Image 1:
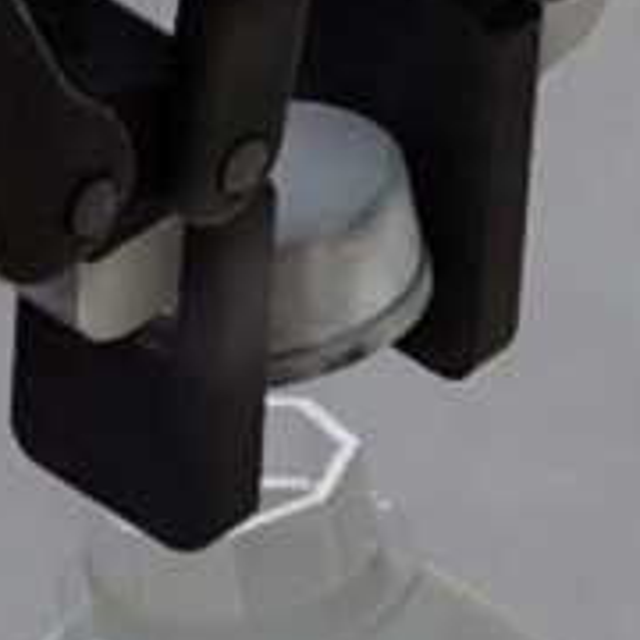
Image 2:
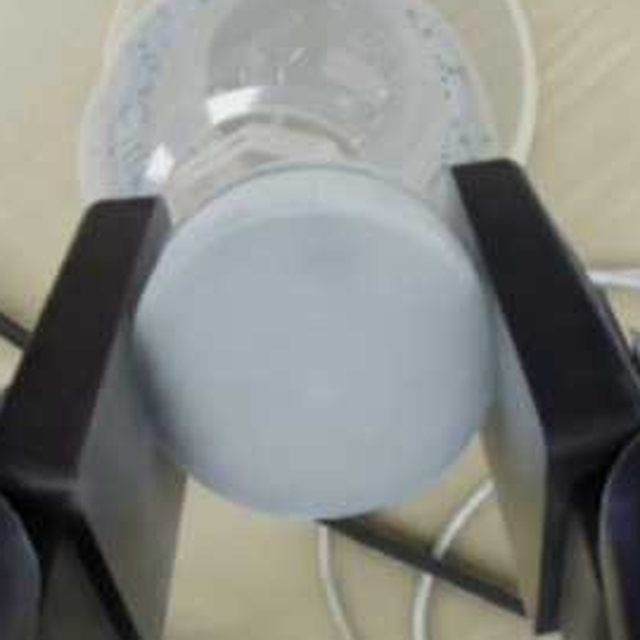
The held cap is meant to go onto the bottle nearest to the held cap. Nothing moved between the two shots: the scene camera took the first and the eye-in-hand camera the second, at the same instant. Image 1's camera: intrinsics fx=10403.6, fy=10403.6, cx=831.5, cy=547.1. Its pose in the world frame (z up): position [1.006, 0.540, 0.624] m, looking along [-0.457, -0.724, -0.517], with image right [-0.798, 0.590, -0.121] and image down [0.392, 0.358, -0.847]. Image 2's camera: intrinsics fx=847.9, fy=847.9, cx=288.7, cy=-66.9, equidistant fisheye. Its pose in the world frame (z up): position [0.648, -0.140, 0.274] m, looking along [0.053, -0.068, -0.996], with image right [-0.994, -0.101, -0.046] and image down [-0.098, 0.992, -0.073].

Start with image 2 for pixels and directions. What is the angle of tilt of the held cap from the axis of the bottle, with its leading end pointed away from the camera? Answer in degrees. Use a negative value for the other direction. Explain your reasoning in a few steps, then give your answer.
If it were straight, the held cap would be seen about 22° from end-on
It's seen about 21° from end-on
Its tail end leans 22 - 21 = 1° closer to the camera, so its leading end points farther from the camera
Final answer: 1
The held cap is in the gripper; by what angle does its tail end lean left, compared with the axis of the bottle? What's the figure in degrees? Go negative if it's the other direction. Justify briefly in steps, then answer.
Leading end at (315, 317)
10 mm back along its center line: (313, 364)
If it were straight, that would be at (312, 364)
The difference has a component of 0.9 px right
At about 13.5 px/mm, that's 0.9 / 13.5 = 0.1 mm
Its tail end leans asin(0.1 / 10) = 1° that way, so its leading end points left
Final answer: -1
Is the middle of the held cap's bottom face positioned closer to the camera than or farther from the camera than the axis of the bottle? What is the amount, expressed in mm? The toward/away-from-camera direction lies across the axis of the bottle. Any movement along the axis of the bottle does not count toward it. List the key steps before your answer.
Image 2: leading end at (315, 317), bottle at (265, 246)
Image 1: leading end at (259, 306), bottle at (218, 464)
Let g be the gap along the axis, d the offset away from image 2's camera, and s the offset to the right in image 2
s ≈ 5.4 mm
In image 2 it looks 5.0 mm out along the axis: 0.3 g + 0.95 d - 0.1 s = 5.0
In image 1 it looks 12.2 mm out along the axis: 0.86 g - 0.45 d + 0.23 s = 12.2
Solving: g = 13.6 mm, d = 1.6 mm
Final answer: farther, 1.6 mm
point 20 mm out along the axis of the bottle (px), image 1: (181, 256)
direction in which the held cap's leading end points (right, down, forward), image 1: [0.12, 0.85, 0.51]
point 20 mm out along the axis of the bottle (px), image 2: (247, 318)
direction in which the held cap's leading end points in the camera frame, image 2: [0.04, 0.08, 1.00]
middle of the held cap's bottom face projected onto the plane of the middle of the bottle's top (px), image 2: (317, 268)
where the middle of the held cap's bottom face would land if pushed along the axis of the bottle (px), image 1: (283, 447)
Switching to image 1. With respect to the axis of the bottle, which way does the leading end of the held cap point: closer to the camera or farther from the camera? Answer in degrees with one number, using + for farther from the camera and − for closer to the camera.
-1
